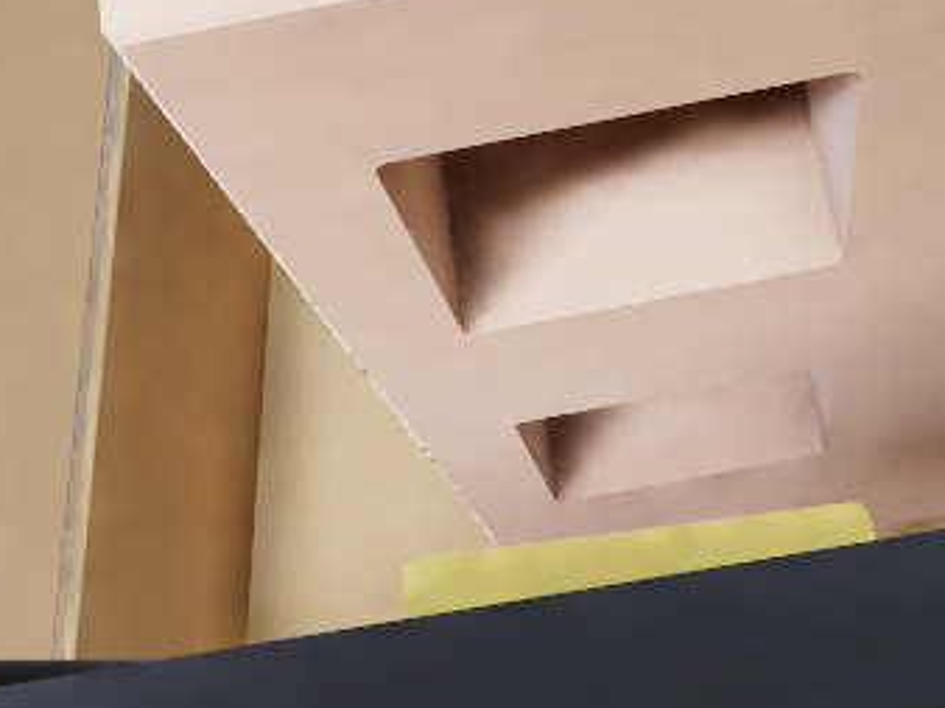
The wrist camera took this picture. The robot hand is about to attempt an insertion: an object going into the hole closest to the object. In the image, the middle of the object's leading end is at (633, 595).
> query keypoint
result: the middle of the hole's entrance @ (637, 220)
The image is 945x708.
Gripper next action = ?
Tilt the object's tail end 5° away from the camera, pivoting on its leading end. Roll it 7° counterclockwise, as seen from its tail end. Move the object 5.1 mm right. Then slide it straight in.

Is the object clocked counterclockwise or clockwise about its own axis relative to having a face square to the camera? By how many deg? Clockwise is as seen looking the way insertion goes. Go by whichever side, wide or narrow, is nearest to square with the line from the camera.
Clockwise, 3°
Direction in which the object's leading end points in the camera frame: [-0.14, -0.92, 0.37]
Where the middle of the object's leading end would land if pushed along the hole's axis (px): (570, 231)
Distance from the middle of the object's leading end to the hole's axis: 5.1 mm
